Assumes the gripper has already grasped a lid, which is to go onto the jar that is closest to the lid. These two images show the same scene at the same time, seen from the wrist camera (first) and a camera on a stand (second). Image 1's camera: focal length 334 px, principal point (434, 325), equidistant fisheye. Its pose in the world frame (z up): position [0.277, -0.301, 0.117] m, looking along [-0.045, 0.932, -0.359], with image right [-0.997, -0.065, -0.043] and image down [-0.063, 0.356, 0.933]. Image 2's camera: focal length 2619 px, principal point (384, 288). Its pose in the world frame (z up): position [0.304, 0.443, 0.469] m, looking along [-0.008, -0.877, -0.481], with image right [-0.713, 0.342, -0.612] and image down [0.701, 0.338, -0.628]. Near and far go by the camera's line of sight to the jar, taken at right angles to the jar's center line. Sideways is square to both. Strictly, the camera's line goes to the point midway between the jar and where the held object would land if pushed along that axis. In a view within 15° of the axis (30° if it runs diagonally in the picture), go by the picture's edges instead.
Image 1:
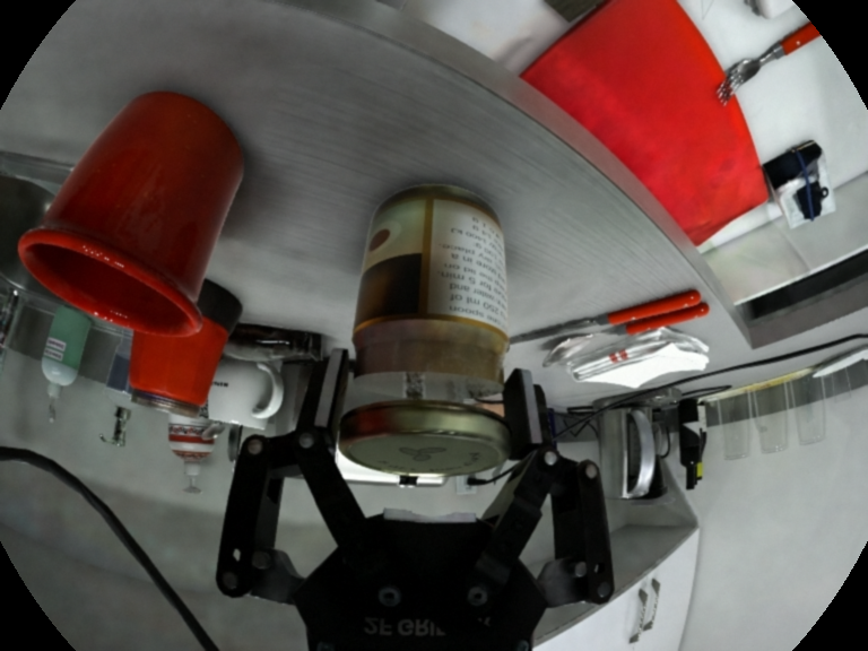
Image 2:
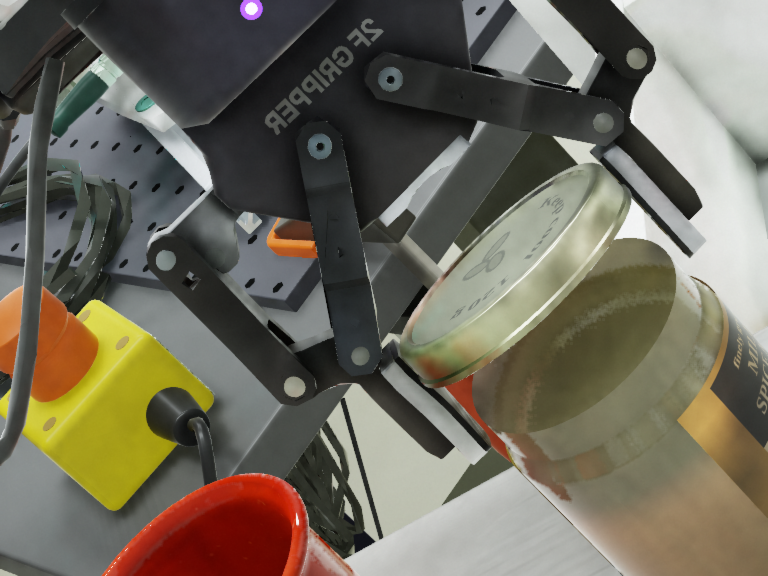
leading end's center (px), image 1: (425, 435)
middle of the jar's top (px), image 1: (428, 388)
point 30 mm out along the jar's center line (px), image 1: (425, 456)
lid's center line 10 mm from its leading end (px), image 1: (424, 457)
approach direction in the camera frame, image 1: [0.04, -0.93, 0.36]
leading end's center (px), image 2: (526, 287)
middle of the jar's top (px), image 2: (572, 333)
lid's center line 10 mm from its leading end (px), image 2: (500, 260)
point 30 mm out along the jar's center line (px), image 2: (506, 263)
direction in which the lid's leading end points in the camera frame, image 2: [0.68, 0.70, 0.20]
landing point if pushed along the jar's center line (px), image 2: (571, 335)
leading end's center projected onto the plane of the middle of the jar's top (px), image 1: (427, 389)
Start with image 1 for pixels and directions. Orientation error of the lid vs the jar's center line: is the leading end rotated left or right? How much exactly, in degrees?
left, 1°
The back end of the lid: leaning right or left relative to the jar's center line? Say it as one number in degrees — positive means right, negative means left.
1
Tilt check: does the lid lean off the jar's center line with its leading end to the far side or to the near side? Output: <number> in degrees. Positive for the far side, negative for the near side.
17
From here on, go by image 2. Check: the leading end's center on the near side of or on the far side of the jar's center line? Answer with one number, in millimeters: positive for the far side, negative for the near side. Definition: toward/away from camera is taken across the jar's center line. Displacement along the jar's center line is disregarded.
-0.6
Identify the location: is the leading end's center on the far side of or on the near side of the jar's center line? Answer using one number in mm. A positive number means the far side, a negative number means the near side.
-0.6
